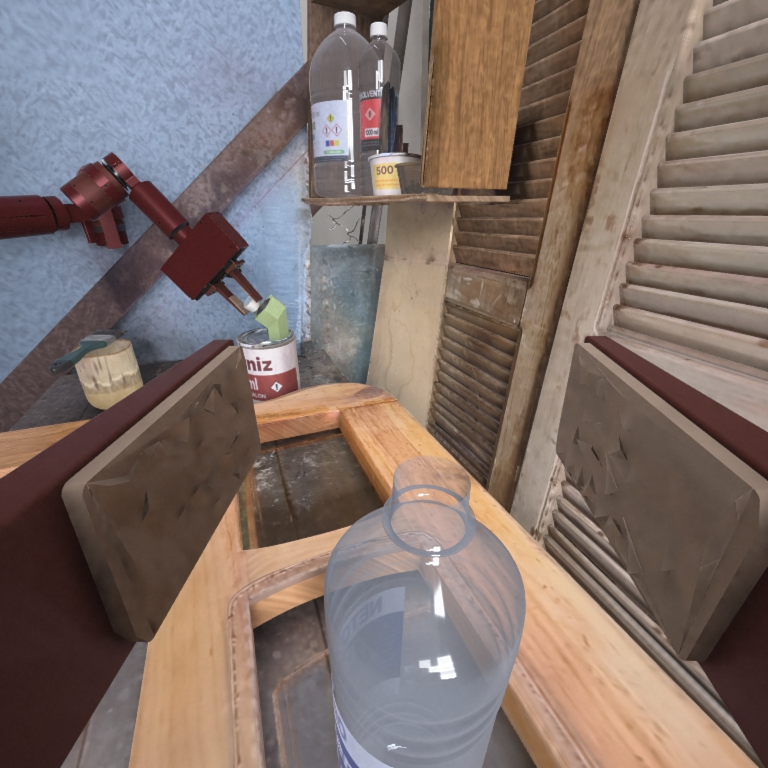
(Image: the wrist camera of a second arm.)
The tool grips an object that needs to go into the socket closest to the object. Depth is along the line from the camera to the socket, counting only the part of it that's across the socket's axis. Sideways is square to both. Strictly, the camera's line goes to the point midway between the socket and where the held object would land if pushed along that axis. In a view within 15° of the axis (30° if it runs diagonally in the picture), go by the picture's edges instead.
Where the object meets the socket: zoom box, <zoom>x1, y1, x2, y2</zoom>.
<zoom>190, 250, 290, 350</zoom>
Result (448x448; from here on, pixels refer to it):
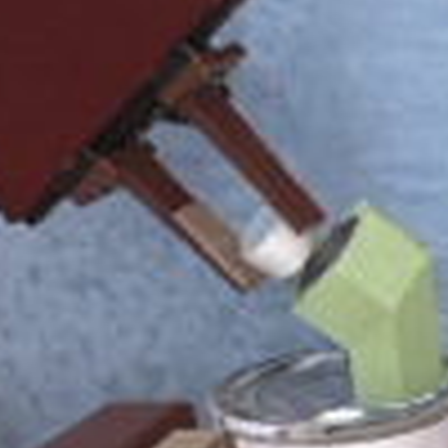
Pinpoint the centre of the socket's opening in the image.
(327, 253)
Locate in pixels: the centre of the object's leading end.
(295, 250)
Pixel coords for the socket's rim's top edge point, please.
(351, 222)
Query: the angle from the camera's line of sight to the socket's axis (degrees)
78.0
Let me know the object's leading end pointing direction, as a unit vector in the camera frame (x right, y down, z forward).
[0.64, 0.42, 0.64]
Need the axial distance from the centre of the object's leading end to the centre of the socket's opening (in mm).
7
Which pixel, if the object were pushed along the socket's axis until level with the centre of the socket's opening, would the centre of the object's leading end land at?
(310, 260)
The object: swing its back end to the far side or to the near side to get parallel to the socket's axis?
Far side
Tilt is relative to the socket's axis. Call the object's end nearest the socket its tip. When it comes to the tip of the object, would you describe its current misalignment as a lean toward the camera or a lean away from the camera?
Away
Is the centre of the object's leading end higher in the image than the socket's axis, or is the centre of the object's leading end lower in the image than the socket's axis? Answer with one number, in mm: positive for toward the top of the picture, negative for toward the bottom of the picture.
-7
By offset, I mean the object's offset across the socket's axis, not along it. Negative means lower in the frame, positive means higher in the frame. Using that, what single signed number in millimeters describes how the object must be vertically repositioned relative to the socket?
+7 mm
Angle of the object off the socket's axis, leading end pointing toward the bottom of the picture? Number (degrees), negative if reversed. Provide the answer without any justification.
-4.3
